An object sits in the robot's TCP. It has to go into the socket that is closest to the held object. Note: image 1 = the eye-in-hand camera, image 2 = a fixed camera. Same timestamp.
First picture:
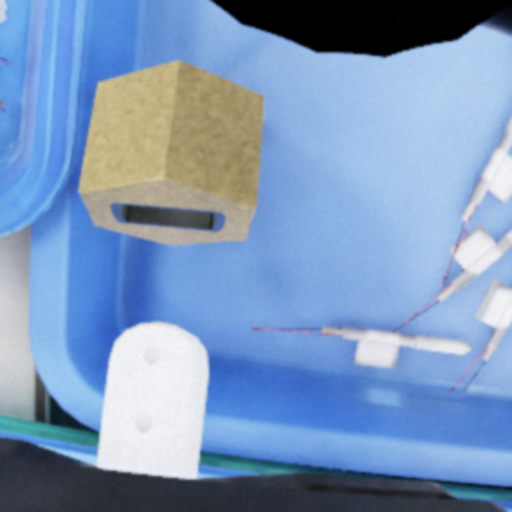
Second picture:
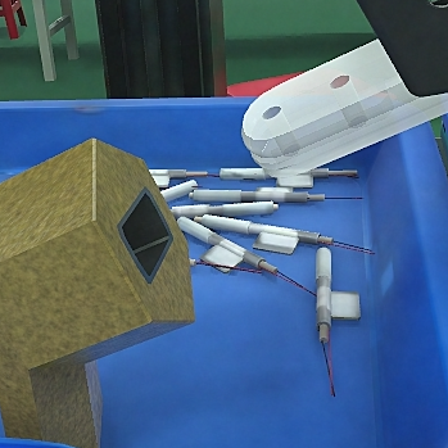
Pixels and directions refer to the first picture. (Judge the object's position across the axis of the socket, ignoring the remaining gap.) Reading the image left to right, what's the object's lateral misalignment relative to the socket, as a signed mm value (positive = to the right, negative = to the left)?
+2 mm
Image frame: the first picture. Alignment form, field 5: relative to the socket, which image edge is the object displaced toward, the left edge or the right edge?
Right edge
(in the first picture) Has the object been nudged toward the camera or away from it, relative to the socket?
Toward it
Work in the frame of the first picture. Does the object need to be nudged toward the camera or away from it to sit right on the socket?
Away from it
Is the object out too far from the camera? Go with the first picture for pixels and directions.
No
